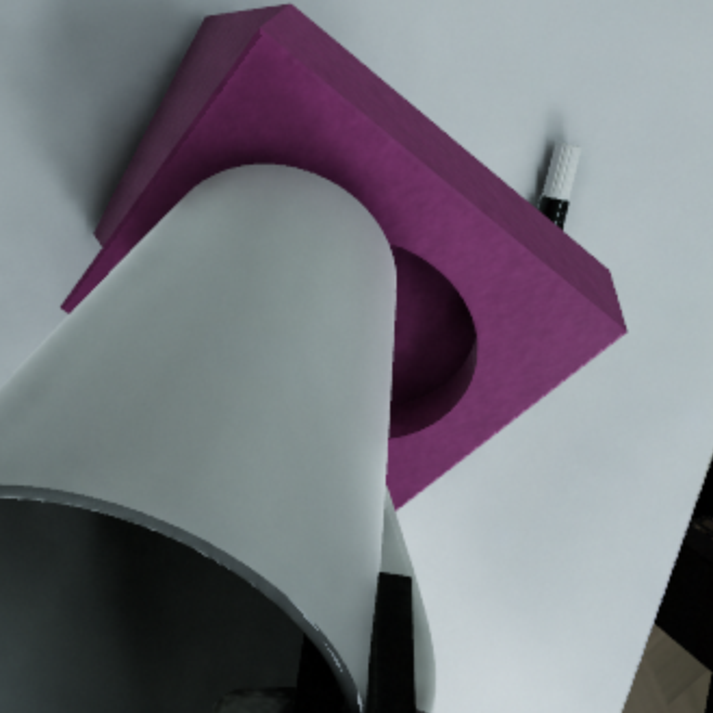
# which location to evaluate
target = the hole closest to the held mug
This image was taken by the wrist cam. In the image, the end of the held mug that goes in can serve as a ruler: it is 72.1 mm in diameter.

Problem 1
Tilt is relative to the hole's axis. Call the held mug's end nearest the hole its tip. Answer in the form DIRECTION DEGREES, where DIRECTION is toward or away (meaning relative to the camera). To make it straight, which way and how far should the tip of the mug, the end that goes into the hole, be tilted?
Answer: away 2.2
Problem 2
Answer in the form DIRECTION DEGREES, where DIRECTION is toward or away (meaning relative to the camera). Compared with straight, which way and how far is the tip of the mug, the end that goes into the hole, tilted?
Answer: toward 2.2
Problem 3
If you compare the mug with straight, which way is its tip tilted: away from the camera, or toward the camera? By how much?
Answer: Toward the camera, 2.2 degrees
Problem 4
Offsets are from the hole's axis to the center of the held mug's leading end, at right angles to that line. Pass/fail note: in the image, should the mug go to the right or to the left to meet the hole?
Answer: To the right
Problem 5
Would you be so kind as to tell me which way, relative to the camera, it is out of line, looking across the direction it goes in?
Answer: Toward the camera
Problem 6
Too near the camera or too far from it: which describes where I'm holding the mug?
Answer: Too near the camera.
